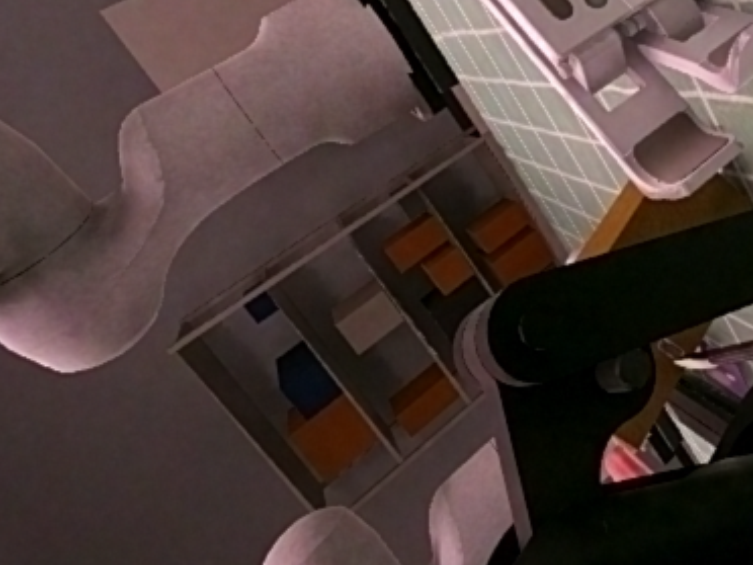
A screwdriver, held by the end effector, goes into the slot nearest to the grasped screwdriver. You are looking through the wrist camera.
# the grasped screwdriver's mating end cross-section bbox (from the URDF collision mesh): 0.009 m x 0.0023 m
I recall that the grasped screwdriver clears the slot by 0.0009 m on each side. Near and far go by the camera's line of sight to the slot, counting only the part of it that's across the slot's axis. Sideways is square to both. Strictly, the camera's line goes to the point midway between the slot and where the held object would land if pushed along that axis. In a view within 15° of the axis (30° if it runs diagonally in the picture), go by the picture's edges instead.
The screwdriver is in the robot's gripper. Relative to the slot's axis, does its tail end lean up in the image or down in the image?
up

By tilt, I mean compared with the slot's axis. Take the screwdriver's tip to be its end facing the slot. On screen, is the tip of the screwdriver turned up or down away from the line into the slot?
down
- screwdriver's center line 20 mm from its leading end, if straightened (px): (711,383)
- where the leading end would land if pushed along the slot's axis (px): (671,357)
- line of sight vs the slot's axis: 35°
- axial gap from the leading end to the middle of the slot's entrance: 8 mm

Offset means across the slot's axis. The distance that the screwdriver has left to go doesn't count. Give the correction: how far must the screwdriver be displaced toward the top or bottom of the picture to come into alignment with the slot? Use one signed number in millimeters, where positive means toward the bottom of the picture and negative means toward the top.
-3 mm

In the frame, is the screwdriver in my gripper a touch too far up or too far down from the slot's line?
down

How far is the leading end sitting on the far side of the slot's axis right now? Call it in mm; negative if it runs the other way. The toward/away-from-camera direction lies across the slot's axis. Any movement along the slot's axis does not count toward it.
2

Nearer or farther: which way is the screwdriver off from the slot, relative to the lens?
Farther
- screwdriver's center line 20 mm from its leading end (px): (707,359)

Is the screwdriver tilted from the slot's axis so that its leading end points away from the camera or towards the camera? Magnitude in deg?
15° away

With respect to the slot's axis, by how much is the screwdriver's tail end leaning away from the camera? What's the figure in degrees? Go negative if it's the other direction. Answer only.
-15
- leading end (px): (681,364)

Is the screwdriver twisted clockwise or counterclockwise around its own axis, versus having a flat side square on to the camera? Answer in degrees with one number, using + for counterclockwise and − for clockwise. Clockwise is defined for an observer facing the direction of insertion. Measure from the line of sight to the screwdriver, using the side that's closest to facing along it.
-28
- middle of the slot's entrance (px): (670,349)
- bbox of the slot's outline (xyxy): [658, 337, 683, 361]
